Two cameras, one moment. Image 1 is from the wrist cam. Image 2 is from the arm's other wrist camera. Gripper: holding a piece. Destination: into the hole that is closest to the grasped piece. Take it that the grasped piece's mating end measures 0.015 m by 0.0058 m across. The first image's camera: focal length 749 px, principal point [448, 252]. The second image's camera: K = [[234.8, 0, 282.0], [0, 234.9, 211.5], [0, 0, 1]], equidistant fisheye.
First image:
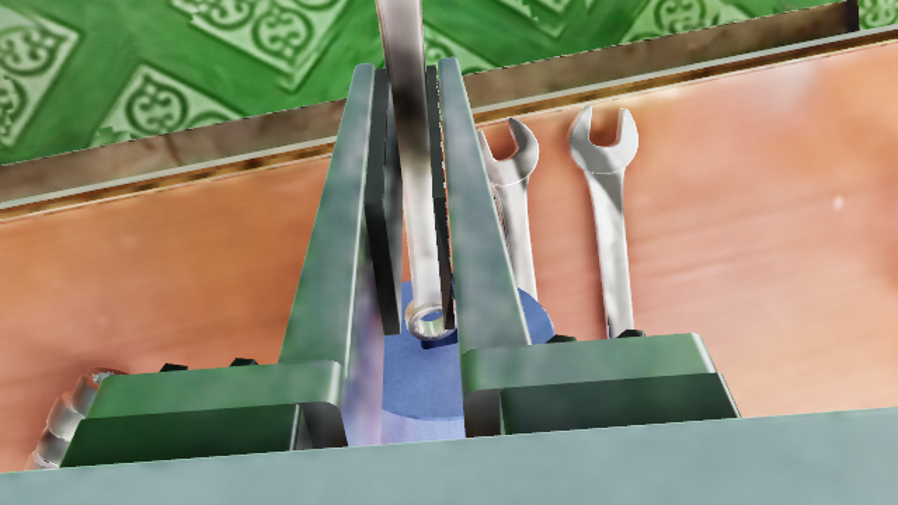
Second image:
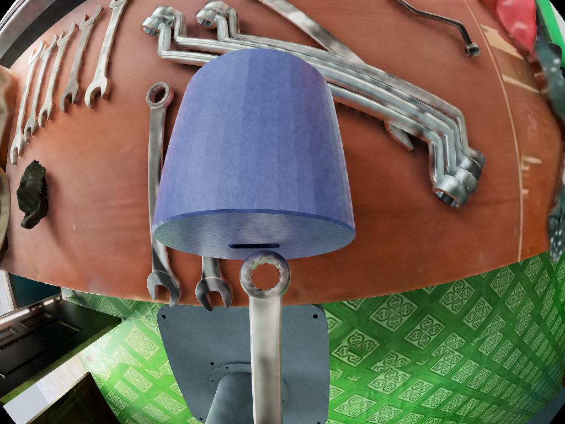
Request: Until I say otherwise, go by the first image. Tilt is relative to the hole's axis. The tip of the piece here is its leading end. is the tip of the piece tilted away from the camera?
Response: yes
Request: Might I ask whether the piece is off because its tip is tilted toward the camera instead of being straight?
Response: No
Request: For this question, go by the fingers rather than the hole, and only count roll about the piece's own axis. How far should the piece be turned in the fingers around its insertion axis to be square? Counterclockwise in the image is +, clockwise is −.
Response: -8.7°
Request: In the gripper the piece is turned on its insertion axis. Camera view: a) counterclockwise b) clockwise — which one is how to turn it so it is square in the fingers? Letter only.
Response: b
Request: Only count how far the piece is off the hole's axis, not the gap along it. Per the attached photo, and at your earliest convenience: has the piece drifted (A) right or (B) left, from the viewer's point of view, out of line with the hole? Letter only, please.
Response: B
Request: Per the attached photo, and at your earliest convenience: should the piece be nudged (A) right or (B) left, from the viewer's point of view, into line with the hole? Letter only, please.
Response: A
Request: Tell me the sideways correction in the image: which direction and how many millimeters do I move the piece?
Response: Right, 3.5 mm
